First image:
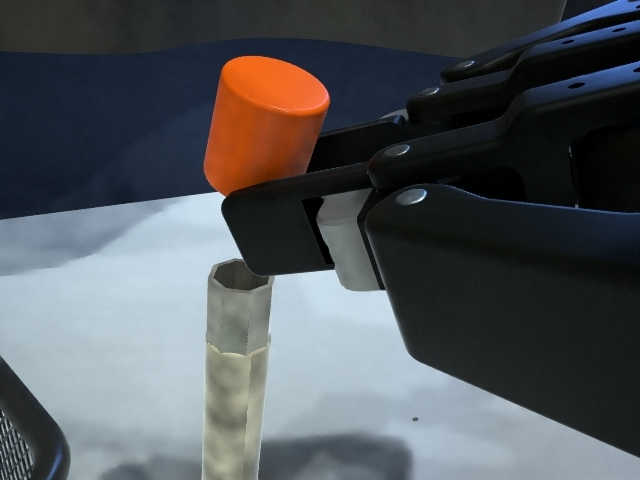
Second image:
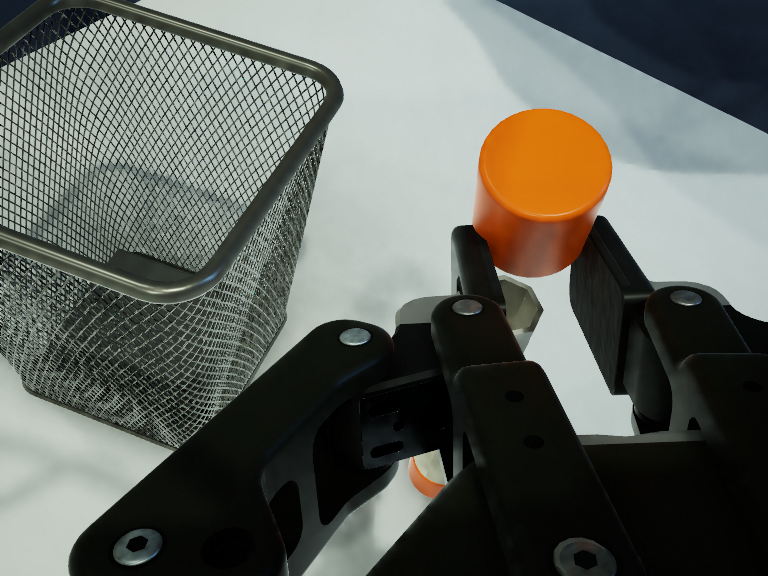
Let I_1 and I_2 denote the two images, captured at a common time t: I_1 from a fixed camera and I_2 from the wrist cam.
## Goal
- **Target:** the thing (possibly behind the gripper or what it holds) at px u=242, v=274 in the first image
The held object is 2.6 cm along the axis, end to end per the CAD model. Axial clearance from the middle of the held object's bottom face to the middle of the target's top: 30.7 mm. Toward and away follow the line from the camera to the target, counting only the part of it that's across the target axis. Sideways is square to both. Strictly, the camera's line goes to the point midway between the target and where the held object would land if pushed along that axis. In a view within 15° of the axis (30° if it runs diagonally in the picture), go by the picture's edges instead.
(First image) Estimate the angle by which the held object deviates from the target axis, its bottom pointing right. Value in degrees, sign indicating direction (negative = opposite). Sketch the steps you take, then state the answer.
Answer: Bottom at [252, 177]
20 mm back along its center line: [270, 107]
If it were straight, that would be at [256, 96]
The difference has a component of 14.6 px right
At about 4.4 px/mm, that's 14.6 / 4.4 = 3.3 mm
Its rear end leans asin(3.3 / 20) = 9° that way, so its bottom points left
=> -9
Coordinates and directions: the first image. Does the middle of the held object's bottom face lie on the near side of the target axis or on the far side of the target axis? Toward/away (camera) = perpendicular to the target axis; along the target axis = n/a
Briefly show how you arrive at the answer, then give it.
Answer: The first image: bottom at [252, 177], target at [242, 274]
The second image: bottom at [528, 227], target at [505, 304]
Let g be the gap along the axis, d the offset away from the first image's camera, and s the offset to the right in the first image
s ≈ 1.3 mm
In the first image it looks 24.4 mm out along the axis: 0.85 g + 0.52 d = 24.4
In the second image it looks -1.4 mm across the axis (right is positive): 0.67 d + 0.74 s = -1.4
Solving: g = 30.9 mm, d = -3.5 mm
=> Near side
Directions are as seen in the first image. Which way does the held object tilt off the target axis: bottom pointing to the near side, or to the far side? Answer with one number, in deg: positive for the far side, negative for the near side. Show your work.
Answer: If it were straight, the held object would be seen about 69° from end-on
It's seen about 54° from end-on
Its rear end leans 69 - 54 = 15° to the near side, so its bottom points to the far side
=> 15
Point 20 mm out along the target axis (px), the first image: [245, 210]
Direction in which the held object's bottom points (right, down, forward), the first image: [-0.29, 0.71, 0.64]
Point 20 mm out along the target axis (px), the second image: [526, 251]
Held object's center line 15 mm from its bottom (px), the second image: [537, 192]
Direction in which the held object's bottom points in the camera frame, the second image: [0.05, 0.39, 0.92]
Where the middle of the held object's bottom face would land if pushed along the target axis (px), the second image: [496, 312]
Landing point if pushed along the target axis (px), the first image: [246, 281]
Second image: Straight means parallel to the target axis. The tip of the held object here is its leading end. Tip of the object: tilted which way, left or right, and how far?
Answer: 3° to the right
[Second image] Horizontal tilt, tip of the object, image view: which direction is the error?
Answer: Right
